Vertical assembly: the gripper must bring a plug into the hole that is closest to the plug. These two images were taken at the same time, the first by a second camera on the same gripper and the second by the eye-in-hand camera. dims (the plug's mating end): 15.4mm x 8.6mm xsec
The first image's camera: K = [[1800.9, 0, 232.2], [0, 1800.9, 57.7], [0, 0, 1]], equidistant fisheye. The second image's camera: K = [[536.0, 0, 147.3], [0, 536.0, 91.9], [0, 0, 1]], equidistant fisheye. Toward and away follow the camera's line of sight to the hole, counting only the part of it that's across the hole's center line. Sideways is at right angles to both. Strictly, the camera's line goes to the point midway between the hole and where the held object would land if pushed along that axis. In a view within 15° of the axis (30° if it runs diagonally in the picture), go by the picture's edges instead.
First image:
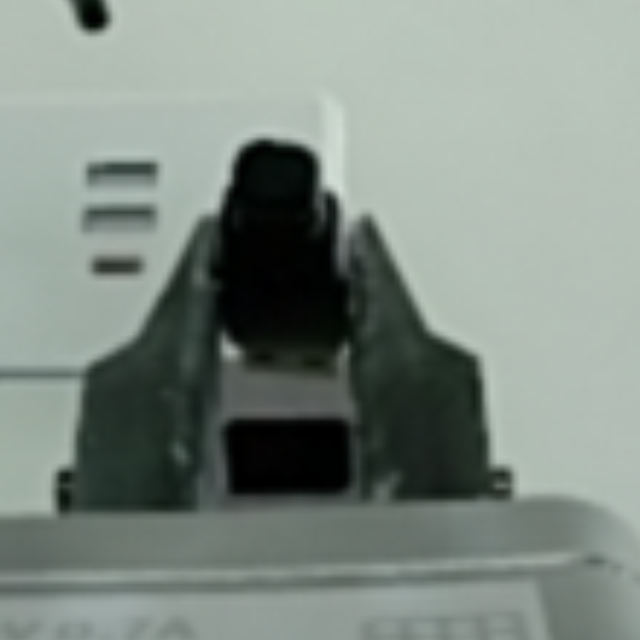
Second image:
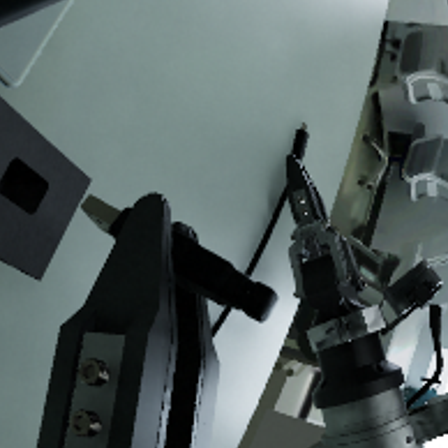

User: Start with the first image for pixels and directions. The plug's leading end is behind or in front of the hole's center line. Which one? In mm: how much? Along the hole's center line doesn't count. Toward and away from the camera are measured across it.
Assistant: 0.1 mm behind
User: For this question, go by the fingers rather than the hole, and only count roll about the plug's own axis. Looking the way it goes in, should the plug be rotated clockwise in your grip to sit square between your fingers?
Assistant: No
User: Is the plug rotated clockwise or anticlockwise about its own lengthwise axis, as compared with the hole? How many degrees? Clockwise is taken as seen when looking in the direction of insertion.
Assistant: 7 degrees clockwise
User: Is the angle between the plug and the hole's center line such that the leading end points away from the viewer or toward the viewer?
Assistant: Away
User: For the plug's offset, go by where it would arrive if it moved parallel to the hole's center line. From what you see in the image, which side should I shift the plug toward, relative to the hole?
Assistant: The left
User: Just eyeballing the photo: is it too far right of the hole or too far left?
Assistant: It's too far right.
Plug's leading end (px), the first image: (292,358)
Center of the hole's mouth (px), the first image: (285,455)
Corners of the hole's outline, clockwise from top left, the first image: (219,419), (352,417), (353,492), (218,494)
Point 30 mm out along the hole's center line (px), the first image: (278,347)
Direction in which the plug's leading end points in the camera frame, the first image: [0.06, 0.49, 0.87]
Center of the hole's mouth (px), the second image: (24,187)
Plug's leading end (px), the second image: (94,211)
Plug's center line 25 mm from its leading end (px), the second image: (165,252)
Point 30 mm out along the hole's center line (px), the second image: (100,213)
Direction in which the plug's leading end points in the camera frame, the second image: [-0.72, -0.24, 0.65]
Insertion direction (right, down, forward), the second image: [-0.80, -0.11, 0.59]
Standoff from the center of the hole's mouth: 26.7 mm
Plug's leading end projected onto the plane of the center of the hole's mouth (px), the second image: (27,188)
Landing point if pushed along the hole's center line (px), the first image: (297,453)
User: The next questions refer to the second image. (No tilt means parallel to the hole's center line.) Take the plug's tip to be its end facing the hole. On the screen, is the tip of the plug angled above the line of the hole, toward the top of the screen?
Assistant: Yes
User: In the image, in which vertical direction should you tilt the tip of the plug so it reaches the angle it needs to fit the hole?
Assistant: Down
